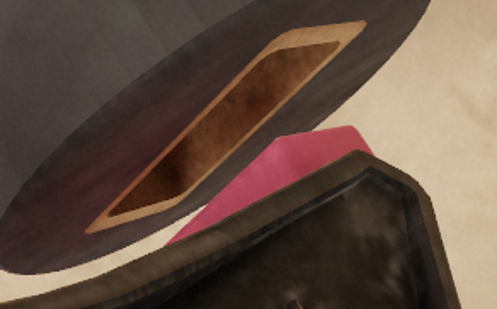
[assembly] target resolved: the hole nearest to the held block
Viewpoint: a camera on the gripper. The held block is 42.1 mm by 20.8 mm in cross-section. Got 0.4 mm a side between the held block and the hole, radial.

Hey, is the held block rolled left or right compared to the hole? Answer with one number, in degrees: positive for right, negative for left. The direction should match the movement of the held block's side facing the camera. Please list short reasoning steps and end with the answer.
Across its leading end, its midline runs from [160, 270] to [318, 126]
Matched to the hole, that would run from [155, 271] to [323, 125]
So it's rolled about 3° left
So: -3
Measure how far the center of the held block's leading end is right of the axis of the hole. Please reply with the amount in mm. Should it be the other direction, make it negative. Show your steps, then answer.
Leading end at [232, 204], hole at [219, 133]
Gap along the axis ≈ 10.9 mm
Pushed straight in, it lands at [194, 148]
Its miss has a component of 29.4 px left
Scale that way ≈ 6.37 px/mm
Offset = 29.4 / 6.37 = 4.6 mm
So: -4.6
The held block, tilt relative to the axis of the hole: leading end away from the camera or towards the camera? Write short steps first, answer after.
If it were straight, the held block would be seen about 79° from end-on
It's seen about 75° from end-on
Its tail end leans 79 - 75 = 4° towards the camera, so its leading end points away from the camera
So: away
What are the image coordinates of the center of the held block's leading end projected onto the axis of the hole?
[257, 188]
